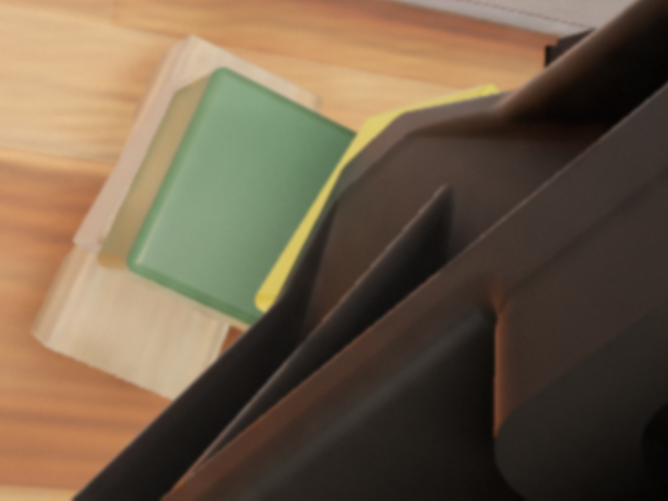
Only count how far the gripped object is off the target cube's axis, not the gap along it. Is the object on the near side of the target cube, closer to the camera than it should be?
No
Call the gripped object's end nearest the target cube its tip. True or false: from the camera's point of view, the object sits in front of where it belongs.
False
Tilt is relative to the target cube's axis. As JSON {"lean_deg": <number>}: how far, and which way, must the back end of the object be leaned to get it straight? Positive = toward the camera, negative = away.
{"lean_deg": 6}
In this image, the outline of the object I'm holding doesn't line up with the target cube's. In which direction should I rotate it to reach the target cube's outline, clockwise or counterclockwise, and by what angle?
Counterclockwise, 12°.
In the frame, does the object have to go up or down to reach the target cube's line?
It has to go up in the frame.
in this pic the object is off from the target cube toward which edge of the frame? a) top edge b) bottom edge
b
